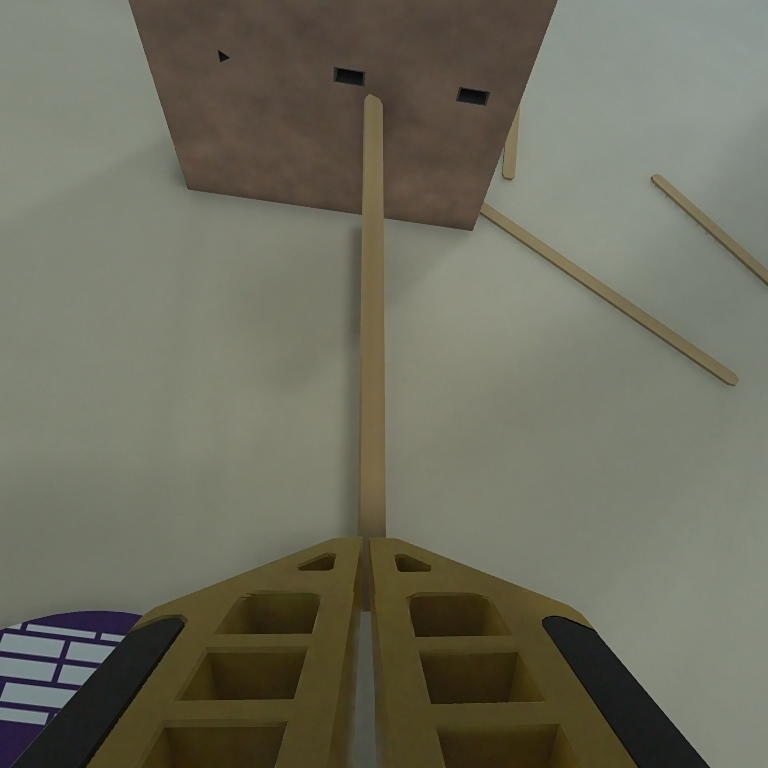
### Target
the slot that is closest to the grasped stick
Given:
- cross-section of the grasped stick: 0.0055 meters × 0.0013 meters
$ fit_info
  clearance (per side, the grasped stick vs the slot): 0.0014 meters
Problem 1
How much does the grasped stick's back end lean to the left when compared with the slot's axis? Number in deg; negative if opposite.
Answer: -5.9
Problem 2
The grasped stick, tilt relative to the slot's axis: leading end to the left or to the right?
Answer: Left
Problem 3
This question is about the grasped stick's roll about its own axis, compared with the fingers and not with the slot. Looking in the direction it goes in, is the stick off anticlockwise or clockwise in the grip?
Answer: clockwise
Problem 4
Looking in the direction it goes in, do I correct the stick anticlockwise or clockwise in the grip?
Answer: anticlockwise
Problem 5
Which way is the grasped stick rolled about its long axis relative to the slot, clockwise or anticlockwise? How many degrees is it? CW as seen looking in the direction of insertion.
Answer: Clockwise, 21.2°
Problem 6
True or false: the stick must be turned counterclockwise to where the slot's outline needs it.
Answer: True
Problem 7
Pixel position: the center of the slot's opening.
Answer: [349, 76]
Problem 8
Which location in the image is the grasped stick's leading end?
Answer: [373, 97]
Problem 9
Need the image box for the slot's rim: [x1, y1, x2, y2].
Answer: [335, 68, 363, 85]
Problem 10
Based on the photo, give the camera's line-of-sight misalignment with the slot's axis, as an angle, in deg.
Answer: 34.5°
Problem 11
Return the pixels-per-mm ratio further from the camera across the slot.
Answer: 3.1
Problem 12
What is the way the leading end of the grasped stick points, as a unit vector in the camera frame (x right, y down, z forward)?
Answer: [-0.01, -0.91, 0.42]
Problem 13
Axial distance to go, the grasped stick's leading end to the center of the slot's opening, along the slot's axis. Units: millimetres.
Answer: 8.5 mm
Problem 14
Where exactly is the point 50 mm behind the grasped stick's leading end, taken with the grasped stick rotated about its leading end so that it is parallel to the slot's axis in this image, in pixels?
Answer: [353, 227]
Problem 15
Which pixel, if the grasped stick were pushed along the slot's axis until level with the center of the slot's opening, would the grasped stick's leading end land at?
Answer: [376, 79]
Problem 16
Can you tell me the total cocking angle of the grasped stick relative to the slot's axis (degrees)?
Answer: 5.9°
